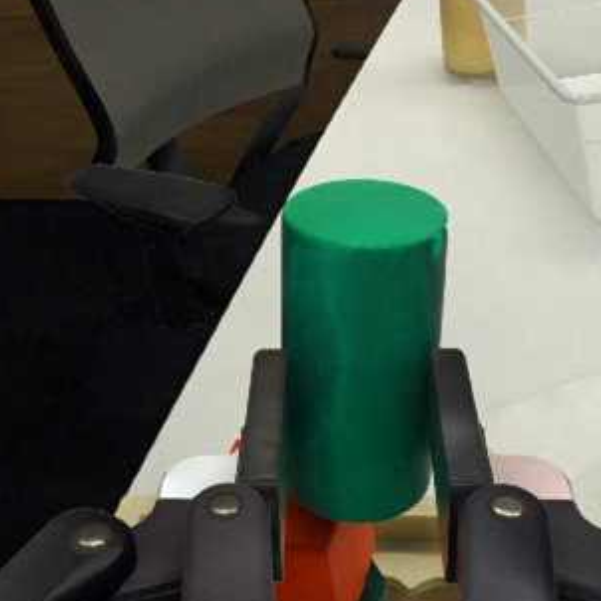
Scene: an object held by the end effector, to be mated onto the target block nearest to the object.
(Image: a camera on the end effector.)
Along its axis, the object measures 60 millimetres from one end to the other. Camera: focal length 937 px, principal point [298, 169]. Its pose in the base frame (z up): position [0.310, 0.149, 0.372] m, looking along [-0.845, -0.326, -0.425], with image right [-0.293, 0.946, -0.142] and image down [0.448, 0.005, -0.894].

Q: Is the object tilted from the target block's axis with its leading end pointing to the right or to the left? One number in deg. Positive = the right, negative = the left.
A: -9
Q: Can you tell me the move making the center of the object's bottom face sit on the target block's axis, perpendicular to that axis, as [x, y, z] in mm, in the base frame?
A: [3.8, -16.7, 0.0]
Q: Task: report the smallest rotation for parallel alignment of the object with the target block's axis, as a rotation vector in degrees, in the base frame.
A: [7, 5, 0]
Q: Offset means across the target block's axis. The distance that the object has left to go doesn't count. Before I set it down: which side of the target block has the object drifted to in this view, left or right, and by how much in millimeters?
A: Right, 16.8 millimeters
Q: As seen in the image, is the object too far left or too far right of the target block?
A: Too far right
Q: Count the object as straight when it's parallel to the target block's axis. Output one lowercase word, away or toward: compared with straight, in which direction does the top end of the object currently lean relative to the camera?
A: away
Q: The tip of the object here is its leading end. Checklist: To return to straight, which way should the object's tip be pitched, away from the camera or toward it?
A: The tip should be pitched 2° away from the camera.
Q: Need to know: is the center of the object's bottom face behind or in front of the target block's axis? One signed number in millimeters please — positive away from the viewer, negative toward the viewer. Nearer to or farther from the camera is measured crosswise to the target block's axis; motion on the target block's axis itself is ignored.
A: -3.2
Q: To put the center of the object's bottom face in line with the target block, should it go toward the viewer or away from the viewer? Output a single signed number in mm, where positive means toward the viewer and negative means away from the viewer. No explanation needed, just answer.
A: -3.2
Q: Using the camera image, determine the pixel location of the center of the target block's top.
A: [277, 489]
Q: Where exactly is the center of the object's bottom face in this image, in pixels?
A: [356, 472]
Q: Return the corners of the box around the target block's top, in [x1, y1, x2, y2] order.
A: [185, 435, 362, 553]
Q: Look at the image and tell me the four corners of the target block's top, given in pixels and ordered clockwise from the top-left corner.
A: [235, 435], [362, 448], [327, 553], [185, 532]
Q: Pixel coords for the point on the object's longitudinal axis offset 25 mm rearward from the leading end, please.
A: [359, 370]
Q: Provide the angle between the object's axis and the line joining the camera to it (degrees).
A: 50
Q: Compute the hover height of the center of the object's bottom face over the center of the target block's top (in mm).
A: 3.5
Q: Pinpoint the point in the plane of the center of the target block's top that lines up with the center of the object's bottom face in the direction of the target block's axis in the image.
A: [357, 485]
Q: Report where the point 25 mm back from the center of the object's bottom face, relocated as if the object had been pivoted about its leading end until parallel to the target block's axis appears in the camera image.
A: [341, 375]
